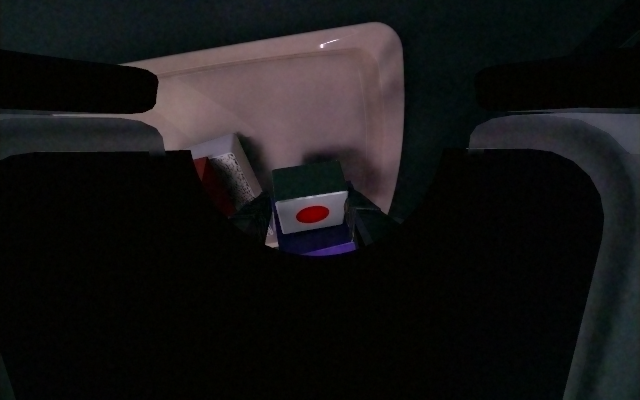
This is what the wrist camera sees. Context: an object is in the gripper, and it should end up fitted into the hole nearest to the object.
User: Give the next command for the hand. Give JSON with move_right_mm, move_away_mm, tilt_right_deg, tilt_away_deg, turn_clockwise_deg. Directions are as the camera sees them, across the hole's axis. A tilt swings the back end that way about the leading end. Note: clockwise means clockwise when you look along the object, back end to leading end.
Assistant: {"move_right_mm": 5.0, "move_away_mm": -0.3, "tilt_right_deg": -4, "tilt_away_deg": 0, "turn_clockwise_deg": -2}
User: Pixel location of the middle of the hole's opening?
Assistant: (318, 215)
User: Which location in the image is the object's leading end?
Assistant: (310, 215)
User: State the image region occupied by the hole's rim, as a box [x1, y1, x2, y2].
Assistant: [286, 194, 353, 237]
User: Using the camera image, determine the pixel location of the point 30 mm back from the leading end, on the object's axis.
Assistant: (308, 187)
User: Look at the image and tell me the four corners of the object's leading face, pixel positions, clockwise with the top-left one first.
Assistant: (279, 206), (336, 197), (343, 224), (282, 235)
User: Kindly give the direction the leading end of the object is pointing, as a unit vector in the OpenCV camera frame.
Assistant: [0.01, 0.55, 0.84]
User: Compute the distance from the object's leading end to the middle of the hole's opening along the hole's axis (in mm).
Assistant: 1 mm
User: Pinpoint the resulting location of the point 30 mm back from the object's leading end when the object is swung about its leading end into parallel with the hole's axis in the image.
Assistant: (304, 188)
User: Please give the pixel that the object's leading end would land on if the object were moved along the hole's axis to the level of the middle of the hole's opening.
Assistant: (310, 216)
